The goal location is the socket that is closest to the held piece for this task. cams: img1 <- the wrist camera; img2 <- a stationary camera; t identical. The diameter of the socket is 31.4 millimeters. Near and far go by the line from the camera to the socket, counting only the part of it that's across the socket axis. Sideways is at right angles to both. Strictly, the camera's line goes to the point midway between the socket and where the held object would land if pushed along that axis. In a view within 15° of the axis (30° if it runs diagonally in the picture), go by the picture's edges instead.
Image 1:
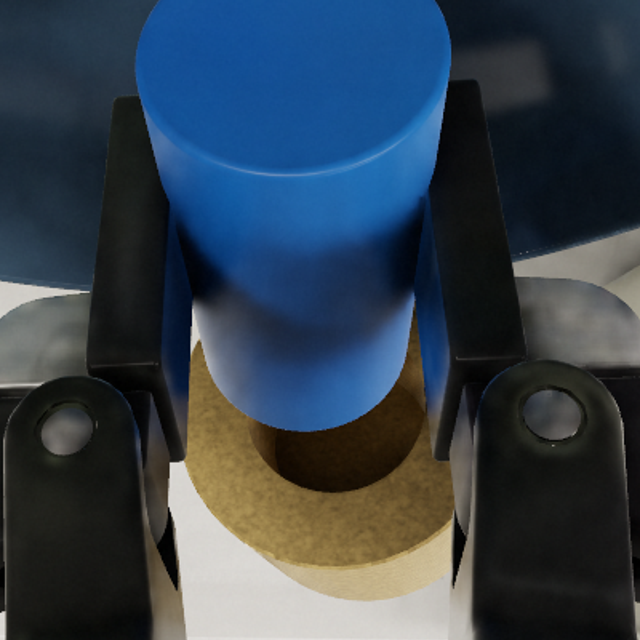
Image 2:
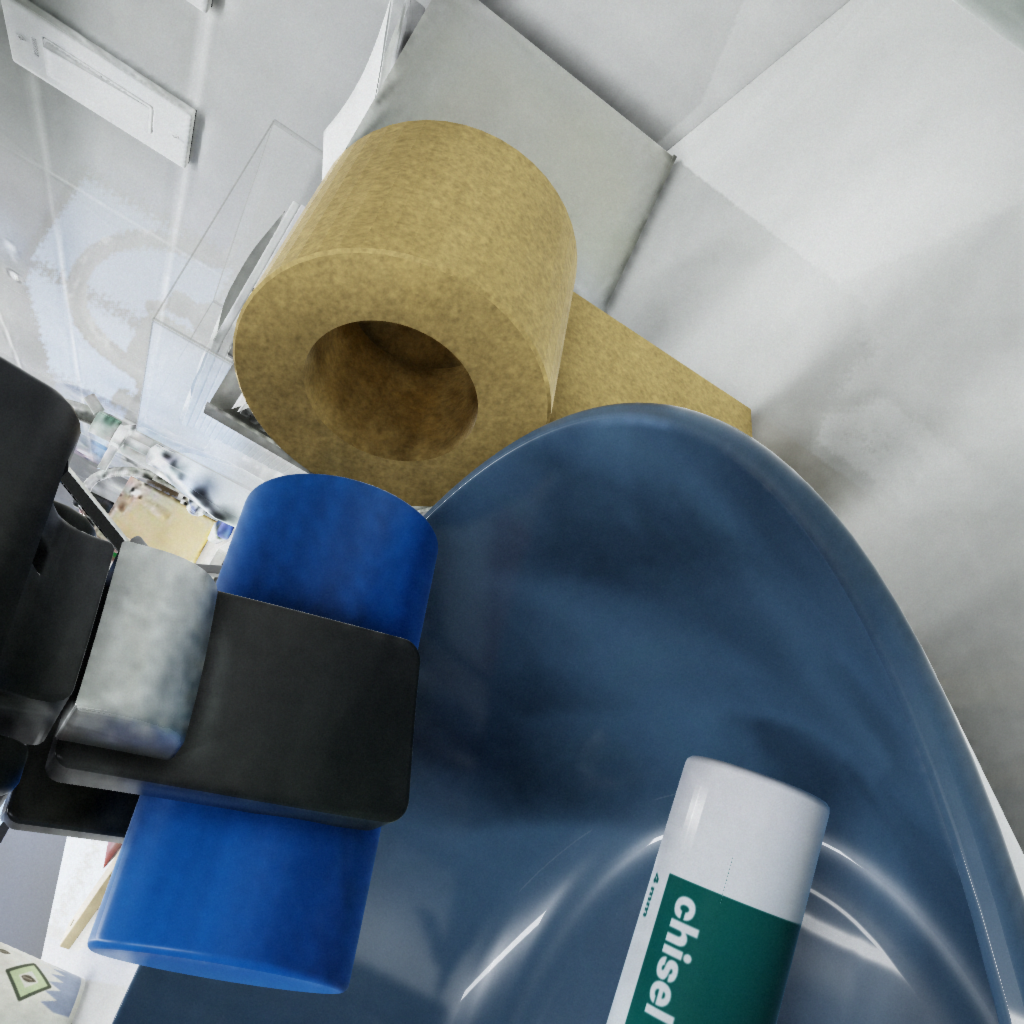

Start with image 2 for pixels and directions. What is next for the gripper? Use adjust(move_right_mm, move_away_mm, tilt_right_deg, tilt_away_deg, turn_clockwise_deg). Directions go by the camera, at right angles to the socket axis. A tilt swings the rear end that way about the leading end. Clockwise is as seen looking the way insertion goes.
adjust(-0.5, 0.1, -4, -9, 0)
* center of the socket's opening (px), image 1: (333, 403)
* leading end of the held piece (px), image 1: (304, 338)
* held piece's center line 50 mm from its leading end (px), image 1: (293, 118)
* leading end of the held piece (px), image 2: (343, 529)
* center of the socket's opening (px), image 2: (390, 395)
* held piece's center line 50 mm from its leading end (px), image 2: (246, 876)
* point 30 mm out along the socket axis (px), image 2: (343, 519)
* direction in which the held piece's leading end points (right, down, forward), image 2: [0.13, -0.83, 0.55]
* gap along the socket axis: 32 mm
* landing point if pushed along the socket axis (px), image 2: (392, 396)
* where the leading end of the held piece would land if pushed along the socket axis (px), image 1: (332, 401)
